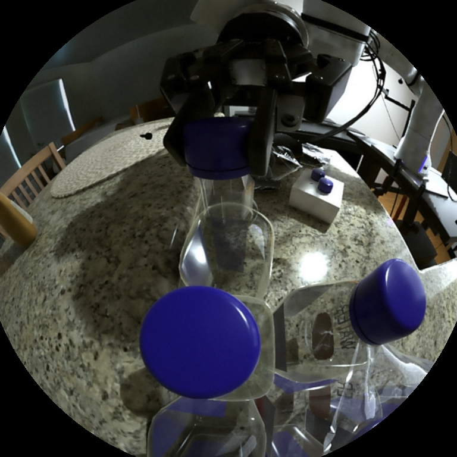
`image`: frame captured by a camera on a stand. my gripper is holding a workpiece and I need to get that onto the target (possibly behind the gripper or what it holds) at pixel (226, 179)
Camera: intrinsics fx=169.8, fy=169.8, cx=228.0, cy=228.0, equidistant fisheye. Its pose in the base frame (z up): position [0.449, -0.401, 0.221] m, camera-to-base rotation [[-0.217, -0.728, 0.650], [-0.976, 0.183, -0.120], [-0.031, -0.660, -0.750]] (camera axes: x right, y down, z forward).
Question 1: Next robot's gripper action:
Tilt the workpiece's top 3° nearer to the camera, pivoting on its leading end. Shift the workpiece 1.8 mm to the right and 2.7 mm nearer to the camera. Then guide it straight on.
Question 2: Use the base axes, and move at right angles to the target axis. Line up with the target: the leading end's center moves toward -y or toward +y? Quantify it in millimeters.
1.3 mm -y
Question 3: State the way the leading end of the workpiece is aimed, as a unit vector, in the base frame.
[-0.05, 0.02, -1.00]
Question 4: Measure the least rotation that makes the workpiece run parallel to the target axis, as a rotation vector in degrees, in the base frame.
[-1, -3, 0]
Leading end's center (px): [221, 163]
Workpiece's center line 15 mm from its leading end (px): [220, 131]
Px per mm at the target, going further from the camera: 1.1
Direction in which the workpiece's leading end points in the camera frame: [0.02, 0.70, 0.71]
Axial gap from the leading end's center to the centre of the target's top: 7.1 mm
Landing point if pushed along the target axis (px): [222, 177]
